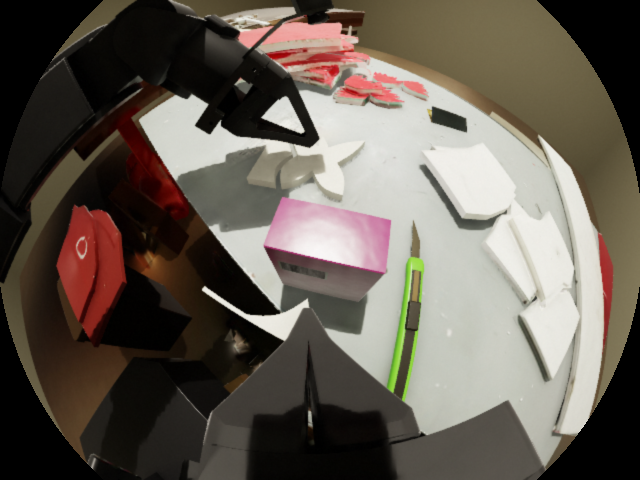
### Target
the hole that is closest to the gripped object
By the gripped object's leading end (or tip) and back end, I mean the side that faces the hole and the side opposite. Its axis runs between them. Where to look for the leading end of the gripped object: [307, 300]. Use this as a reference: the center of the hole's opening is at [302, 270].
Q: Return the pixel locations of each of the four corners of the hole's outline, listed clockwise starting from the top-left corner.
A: [279, 261], [325, 272], [324, 279], [282, 269]
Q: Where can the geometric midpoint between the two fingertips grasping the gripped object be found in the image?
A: [307, 316]
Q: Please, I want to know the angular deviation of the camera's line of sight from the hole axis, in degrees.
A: 72.9
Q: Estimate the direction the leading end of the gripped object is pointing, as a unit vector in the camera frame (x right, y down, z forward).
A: [0.43, -0.77, 0.46]
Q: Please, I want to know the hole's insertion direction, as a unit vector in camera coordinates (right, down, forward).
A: [0.23, -0.87, 0.44]
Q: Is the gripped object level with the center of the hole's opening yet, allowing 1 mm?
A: No
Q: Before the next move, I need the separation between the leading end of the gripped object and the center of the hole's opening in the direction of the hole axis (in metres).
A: 0.0154
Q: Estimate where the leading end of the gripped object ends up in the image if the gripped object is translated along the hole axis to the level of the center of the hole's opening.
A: [314, 275]
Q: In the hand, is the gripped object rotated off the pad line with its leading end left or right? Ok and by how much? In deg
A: Can't tell exactly from this view: probably between 20.0° right and 51.0° right. A closer look or another angle would help.
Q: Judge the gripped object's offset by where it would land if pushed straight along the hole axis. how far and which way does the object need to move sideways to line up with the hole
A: 7.1 mm left
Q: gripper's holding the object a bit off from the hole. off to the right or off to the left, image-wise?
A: to the right
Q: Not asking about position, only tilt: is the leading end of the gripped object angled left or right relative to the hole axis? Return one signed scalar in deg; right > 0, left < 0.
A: +12.6
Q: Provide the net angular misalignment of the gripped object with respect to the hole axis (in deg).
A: 12.8
